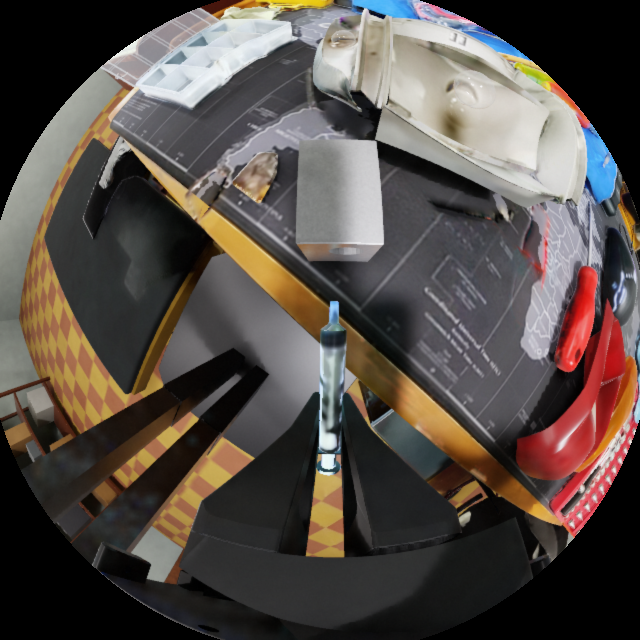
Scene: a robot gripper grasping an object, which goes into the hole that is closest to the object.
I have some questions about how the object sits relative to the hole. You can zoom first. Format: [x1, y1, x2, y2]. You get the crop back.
[220, 220, 410, 410]
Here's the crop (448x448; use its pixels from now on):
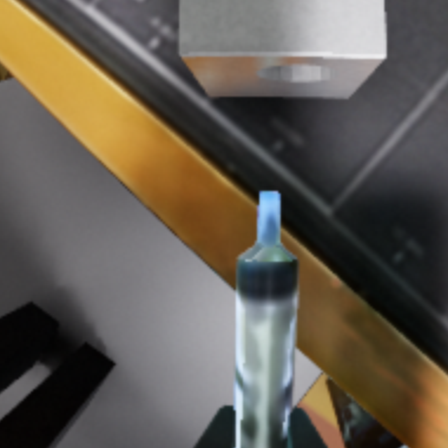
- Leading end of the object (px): (269, 191)
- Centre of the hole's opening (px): (298, 73)
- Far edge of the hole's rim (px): (297, 81)
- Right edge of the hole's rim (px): (340, 74)
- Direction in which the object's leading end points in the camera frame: [0.02, -0.99, -0.10]
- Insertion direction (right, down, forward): [0.01, -1.00, -0.10]
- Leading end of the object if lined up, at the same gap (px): (298, 191)
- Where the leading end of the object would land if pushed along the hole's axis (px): (270, 73)
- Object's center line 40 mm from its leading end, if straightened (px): (266, 401)
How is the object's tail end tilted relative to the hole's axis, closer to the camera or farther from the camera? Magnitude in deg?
0°
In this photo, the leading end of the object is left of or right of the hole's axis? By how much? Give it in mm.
Left, 5.1 mm
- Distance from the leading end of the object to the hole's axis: 5.2 mm
